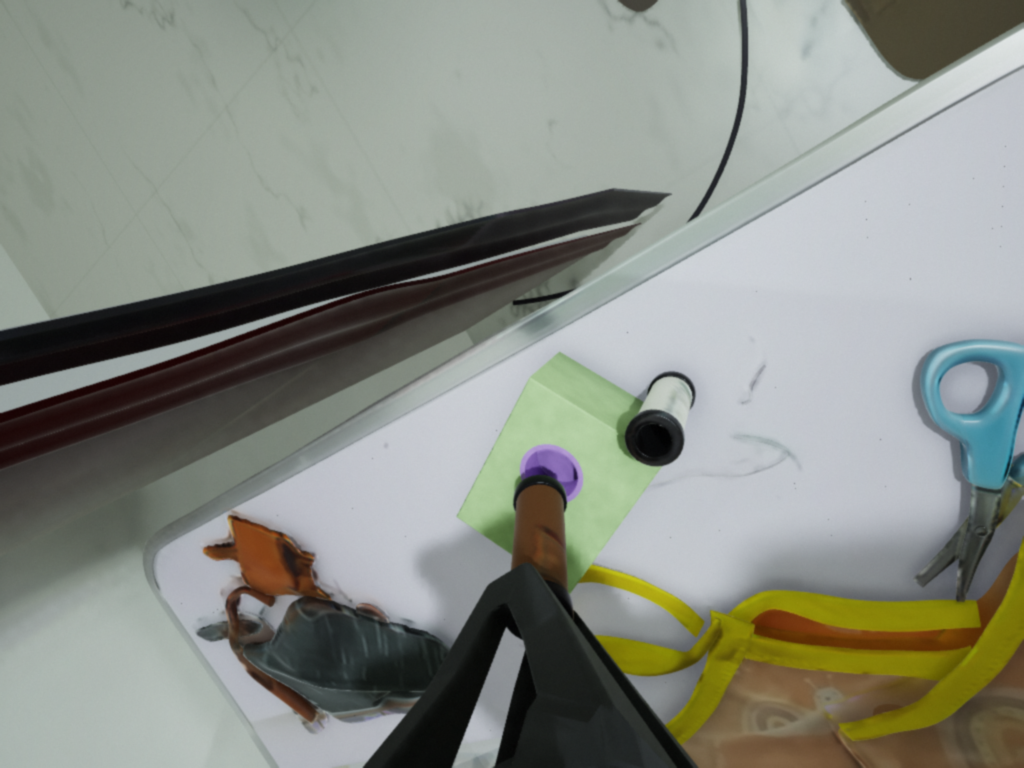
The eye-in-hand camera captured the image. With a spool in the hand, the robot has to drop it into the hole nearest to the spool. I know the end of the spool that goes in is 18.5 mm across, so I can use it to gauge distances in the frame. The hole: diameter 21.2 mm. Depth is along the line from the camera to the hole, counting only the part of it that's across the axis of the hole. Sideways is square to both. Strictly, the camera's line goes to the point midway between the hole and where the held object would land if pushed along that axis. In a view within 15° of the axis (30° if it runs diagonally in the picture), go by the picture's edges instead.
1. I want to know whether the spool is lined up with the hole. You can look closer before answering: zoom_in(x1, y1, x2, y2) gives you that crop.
zoom_in(450, 420, 650, 620)
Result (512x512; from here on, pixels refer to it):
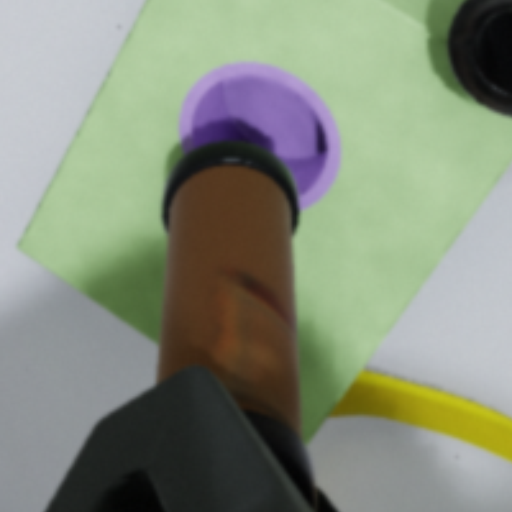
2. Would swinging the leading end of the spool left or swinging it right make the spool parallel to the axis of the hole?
Right
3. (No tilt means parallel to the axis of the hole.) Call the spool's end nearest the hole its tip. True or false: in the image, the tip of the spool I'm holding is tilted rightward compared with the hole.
False
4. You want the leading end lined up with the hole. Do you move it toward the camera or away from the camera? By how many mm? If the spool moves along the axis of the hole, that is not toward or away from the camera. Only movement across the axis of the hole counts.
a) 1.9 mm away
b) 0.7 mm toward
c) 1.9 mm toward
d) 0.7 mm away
a
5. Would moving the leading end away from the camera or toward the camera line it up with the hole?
Away
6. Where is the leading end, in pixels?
(230,196)
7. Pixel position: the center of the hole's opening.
(258,140)
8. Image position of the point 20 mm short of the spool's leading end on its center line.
(231,287)
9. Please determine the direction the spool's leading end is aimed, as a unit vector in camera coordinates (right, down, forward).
[0.04, -0.38, 0.92]
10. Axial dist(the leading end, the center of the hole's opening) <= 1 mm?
No
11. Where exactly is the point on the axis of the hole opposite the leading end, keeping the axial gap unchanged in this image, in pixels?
(217,201)
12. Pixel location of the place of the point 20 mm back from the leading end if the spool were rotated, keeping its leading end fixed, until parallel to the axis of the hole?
(179,272)
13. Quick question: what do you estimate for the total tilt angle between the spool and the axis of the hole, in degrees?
19
